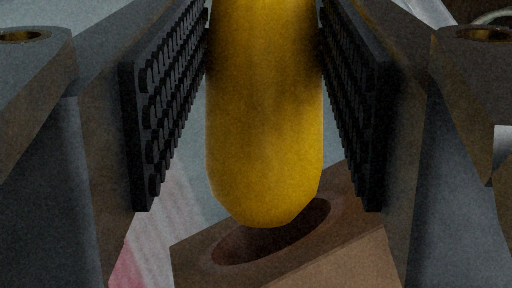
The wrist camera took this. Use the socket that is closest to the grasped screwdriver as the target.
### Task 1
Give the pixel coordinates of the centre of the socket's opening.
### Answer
[270, 229]
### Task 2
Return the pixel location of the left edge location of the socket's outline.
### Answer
[211, 257]
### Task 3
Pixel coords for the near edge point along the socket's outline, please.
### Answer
[280, 250]
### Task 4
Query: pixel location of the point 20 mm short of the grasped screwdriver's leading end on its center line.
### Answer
[263, 138]
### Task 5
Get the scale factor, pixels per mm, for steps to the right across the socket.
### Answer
3.9
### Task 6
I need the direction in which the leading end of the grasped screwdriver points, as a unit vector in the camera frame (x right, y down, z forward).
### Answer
[0.02, 0.98, 0.21]
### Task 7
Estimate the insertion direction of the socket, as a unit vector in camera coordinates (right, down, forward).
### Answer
[0.41, 0.90, 0.17]
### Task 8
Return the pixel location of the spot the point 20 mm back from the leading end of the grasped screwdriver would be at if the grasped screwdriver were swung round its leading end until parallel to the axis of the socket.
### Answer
[230, 145]
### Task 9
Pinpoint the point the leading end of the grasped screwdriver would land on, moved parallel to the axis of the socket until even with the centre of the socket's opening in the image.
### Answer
[271, 234]
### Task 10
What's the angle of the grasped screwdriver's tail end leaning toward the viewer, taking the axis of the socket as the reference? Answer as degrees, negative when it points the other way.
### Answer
5
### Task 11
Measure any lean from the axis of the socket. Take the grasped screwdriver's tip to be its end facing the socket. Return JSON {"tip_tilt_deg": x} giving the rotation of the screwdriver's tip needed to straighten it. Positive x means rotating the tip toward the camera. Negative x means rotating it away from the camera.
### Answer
{"tip_tilt_deg": 5}
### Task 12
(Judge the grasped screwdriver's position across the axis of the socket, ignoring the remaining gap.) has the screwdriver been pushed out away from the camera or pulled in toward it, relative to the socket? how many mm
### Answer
pulled in toward the camera, 4.1 mm
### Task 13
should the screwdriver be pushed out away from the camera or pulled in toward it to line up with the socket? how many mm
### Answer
pushed out away from the camera, 4.1 mm
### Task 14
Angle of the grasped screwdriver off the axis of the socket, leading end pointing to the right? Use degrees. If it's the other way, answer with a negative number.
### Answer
-23
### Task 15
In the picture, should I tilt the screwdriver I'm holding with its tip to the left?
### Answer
No
